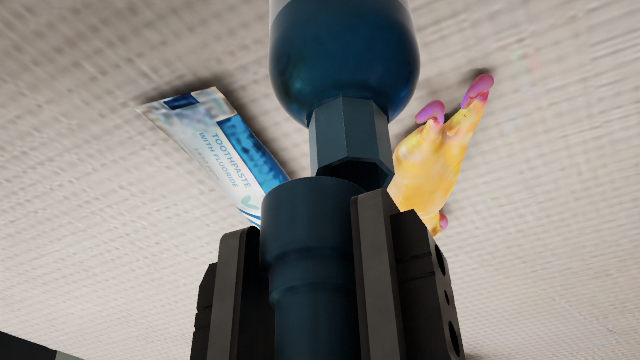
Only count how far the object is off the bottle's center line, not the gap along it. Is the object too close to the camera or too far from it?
Too far

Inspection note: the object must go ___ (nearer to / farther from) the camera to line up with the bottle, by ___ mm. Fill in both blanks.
Nearer to, 2.9 mm

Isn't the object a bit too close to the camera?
No

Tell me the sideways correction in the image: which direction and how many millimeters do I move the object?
Right, 8.6 mm

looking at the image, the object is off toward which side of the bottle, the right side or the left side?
the left side
